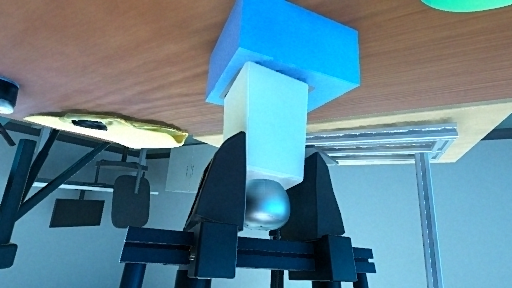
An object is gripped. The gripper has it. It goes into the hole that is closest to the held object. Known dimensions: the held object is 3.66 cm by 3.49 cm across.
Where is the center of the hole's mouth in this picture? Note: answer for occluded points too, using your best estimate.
(263, 93)

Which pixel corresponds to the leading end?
(264, 91)

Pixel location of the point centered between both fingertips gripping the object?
(265, 160)

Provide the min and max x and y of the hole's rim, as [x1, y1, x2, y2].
[223, 70, 309, 109]

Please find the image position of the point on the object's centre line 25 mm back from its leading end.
(262, 129)

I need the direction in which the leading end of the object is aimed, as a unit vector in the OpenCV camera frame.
[0.05, -0.88, 0.48]

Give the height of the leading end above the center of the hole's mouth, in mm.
5.7

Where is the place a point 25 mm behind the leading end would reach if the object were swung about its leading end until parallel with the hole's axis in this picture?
(262, 134)

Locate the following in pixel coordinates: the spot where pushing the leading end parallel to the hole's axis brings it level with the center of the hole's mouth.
(264, 82)

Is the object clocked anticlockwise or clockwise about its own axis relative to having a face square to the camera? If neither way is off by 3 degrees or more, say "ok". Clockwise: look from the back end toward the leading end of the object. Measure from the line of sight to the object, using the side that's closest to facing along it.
clockwise

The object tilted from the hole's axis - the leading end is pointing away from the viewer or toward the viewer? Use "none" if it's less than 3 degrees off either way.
away

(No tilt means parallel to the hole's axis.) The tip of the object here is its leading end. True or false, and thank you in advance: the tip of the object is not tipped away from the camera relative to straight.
False

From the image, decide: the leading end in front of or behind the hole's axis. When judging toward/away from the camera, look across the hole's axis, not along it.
in front

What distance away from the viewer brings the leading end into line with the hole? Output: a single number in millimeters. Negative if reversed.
14.4

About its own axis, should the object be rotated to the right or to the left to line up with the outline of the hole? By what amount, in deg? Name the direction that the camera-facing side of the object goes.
1 degree left
